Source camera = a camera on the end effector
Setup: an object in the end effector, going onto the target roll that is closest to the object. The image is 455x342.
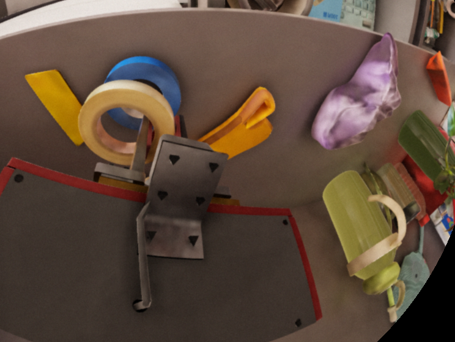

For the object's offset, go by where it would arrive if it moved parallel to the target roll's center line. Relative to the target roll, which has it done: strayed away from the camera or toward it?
away

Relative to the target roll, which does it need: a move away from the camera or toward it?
toward
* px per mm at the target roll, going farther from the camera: 1.0
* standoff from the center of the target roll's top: 30.3 mm
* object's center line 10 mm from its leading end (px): [125, 129]
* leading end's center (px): [127, 121]
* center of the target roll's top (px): [140, 99]
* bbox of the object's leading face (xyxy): [83, 79, 174, 154]
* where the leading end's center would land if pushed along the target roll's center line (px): [132, 101]
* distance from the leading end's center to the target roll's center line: 7.9 mm
